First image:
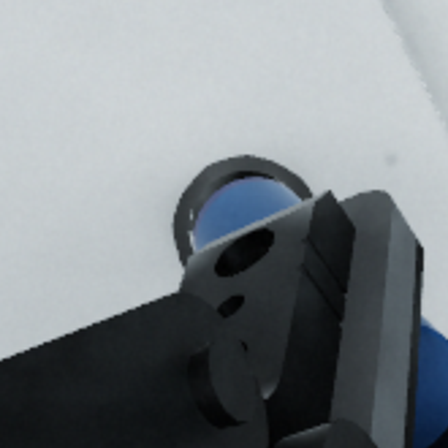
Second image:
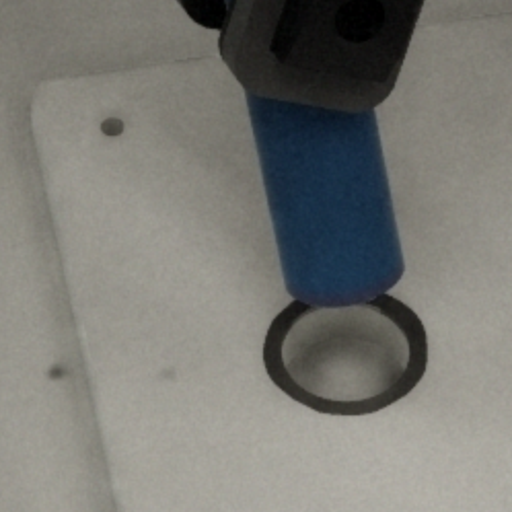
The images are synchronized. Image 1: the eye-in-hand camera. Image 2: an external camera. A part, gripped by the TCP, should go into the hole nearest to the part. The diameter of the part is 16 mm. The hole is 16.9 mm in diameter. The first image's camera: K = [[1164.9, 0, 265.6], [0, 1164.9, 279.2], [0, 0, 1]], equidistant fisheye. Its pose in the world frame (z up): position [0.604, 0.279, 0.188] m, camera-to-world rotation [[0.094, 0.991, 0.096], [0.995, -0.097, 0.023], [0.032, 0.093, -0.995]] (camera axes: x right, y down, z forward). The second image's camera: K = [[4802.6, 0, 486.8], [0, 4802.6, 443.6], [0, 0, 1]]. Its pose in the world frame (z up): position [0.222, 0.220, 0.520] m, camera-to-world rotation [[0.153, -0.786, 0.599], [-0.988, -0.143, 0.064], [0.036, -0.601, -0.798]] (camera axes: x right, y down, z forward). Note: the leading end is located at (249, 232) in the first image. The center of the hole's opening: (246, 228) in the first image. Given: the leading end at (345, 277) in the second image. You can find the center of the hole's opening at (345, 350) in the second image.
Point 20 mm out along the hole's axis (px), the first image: (249, 236)
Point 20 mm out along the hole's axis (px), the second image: (347, 255)
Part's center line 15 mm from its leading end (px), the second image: (325, 179)
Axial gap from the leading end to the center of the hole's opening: 15.7 mm
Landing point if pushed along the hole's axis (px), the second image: (343, 351)
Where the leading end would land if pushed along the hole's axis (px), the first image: (247, 227)
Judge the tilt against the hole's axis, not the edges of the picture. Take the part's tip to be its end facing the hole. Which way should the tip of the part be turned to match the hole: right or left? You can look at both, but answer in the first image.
Right
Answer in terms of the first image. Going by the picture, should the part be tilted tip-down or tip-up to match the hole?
tip-down
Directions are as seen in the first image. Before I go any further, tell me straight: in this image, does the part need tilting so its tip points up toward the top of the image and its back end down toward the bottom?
No
